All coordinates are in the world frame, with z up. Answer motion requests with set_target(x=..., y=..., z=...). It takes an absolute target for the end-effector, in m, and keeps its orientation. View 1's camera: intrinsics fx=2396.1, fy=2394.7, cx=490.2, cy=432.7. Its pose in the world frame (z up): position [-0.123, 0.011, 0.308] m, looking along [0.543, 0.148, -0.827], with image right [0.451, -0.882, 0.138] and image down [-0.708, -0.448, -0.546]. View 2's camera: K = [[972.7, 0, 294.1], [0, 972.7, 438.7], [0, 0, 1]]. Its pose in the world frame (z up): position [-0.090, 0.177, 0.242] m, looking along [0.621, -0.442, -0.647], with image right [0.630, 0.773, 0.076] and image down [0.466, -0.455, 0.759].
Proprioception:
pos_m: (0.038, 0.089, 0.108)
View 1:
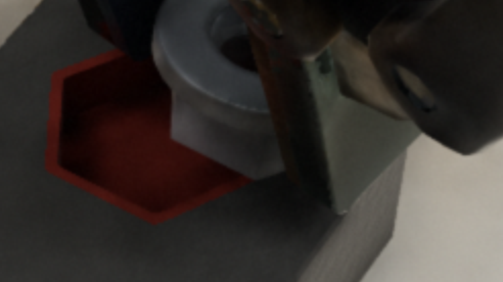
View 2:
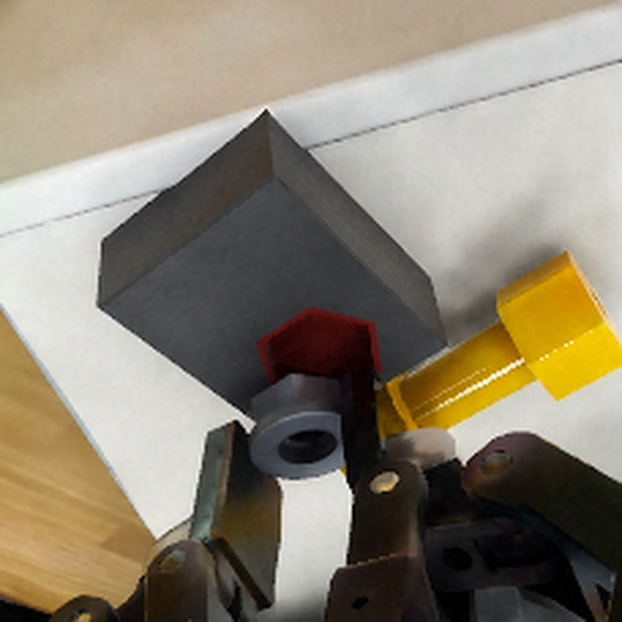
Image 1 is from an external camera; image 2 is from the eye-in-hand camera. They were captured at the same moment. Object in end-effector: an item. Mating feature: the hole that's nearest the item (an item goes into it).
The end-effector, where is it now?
(0.038, 0.089, 0.108)
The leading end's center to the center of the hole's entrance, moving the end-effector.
set_target(x=0.034, y=0.099, z=0.104)
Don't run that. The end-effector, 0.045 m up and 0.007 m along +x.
set_target(x=0.045, y=0.089, z=0.153)
